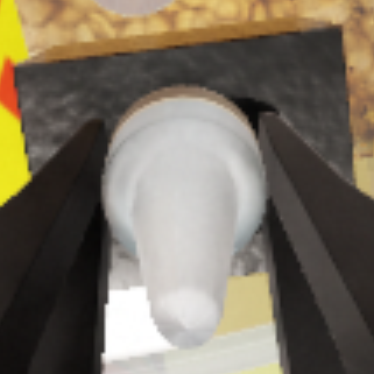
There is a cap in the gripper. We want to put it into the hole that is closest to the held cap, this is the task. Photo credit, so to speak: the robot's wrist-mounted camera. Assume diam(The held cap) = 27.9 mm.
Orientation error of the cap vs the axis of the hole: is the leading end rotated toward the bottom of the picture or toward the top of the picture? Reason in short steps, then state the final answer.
Leading end at [183, 157]
50 mm back along its center line: [188, 289]
If it were straight, that would be at [189, 262]
The difference has a component of 27.7 px toward the bottom of the picture
At about 7.65 px/mm, that's 27.7 / 7.65 = 3.6 mm
Its tail end leans asin(3.6 / 50) = 4° that way, so its leading end points toward the top of the picture
Answer: Up
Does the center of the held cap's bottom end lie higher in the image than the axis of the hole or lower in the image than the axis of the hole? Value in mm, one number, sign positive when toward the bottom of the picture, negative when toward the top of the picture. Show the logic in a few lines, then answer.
Leading end at [183, 157], hole at [232, 169]
Gap along the axis ≈ 3.2 mm
Pushed straight in, it lands at [183, 153]
Its miss has a component of 17.4 px toward the top of the picture
Scale that way ≈ 4.98 px/mm
Offset = 17.4 / 4.98 = 3.5 mm
Answer: -3.5
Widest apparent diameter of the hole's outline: 150 px
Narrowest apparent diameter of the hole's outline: 142 px
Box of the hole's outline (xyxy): [157, 96, 305, 239]
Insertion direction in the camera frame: [-0.04, -0.05, 1.00]
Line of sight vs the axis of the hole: 16°
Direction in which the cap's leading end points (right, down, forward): [-0.03, -0.12, 0.99]
